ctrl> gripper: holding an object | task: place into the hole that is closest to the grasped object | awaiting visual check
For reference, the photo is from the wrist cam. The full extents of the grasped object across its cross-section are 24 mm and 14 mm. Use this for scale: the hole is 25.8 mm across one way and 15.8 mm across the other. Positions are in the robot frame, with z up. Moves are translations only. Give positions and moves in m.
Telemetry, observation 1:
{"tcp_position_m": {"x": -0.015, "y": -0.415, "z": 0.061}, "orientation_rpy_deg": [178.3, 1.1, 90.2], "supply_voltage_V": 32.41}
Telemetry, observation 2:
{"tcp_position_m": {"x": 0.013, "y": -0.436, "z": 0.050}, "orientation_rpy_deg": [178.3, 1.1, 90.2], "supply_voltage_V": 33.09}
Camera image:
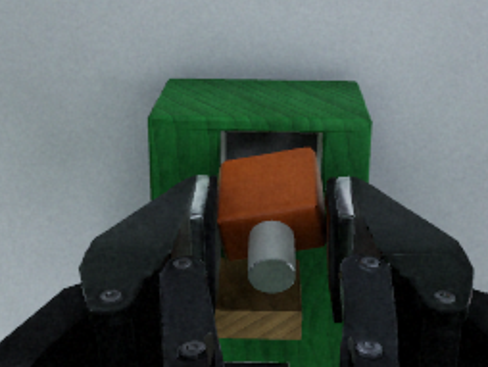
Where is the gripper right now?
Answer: {"x": 0.013, "y": -0.436, "z": 0.050}
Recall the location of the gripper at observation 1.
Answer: {"x": -0.015, "y": -0.415, "z": 0.061}
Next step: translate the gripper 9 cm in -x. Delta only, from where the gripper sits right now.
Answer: {"x": -0.090, "y": 0.000, "z": 0.000}
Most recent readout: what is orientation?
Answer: [178.3, 1.1, 90.2]
